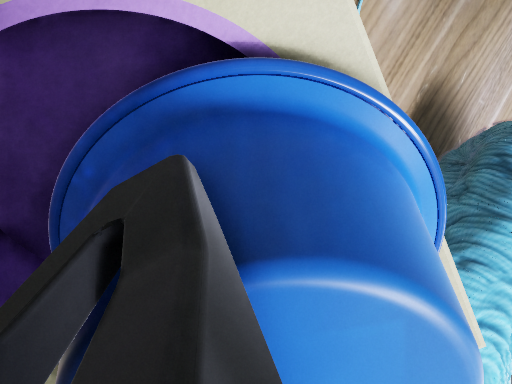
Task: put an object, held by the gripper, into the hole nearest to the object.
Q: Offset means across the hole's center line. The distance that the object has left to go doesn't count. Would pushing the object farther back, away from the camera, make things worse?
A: Yes

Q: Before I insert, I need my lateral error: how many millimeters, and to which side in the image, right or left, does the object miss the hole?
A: 27 mm, right
